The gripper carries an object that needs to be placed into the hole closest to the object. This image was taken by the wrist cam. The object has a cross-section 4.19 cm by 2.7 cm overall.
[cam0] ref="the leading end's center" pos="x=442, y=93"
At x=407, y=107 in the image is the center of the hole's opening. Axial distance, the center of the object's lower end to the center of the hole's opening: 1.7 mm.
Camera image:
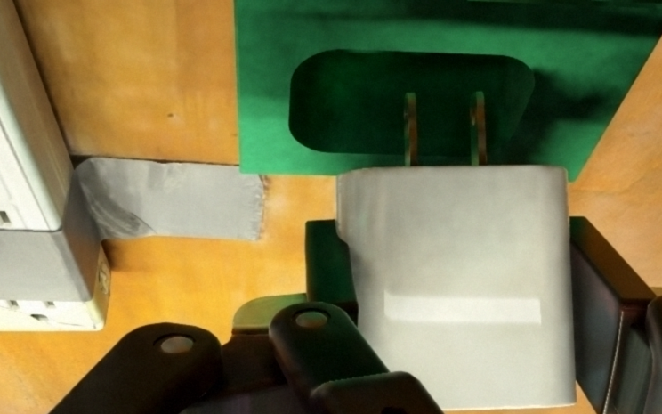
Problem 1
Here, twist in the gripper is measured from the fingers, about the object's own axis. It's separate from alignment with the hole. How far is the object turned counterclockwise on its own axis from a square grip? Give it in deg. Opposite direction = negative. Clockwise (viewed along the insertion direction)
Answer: 1
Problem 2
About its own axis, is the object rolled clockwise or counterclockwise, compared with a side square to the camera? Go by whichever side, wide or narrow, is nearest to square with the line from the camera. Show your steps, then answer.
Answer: Across its leading end, its midline runs from x=405, y=94 to x=480, y=93
Square to the camera, that would run from x=405, y=96 to x=481, y=91
So it's rolled about 11° clockwise
So: Clockwise
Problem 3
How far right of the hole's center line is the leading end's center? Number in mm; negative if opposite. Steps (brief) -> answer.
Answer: Leading end at x=442, y=93, hole at x=407, y=107
Gap along the axis ≈ 1.7 mm
Pushed straight in, it lands at x=442, y=86
Its miss has a component of 36.0 px right
Scale that way ≈ 5.26 px/mm
Offset = 36.0 / 5.26 = 6.8 mm
So: 6.8
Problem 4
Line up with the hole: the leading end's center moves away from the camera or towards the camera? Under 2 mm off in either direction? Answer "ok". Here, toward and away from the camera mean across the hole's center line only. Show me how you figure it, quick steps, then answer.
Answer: Leading end at x=442, y=93, hole at x=407, y=107
Gap along the axis ≈ 1.7 mm
Pushed straight in, it lands at x=442, y=86
Its miss has a component of 17.2 px towards the camera
Scale that way ≈ 3.33 px/mm
Offset = 17.2 / 3.33 = 5.2 mm
So: Away
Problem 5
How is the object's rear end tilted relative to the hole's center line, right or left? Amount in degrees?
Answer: 3 deg left
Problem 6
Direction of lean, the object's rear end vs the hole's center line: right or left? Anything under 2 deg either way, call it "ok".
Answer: Left
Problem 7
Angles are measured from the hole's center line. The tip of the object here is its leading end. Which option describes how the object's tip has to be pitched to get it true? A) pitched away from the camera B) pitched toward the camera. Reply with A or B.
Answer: A
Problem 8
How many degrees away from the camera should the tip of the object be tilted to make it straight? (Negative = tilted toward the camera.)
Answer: 23°
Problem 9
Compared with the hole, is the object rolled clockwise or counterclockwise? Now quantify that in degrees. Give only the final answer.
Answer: 2 deg counterclockwise
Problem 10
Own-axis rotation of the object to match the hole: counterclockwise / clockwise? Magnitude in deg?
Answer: 2 deg clockwise
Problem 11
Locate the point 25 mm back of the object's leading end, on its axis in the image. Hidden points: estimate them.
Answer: x=447, y=226
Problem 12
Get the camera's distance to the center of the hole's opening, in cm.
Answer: 17.0 cm
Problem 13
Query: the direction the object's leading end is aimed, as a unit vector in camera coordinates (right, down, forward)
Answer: [-0.03, -1.00, 0.05]
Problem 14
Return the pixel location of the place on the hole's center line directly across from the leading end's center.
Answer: x=408, y=114
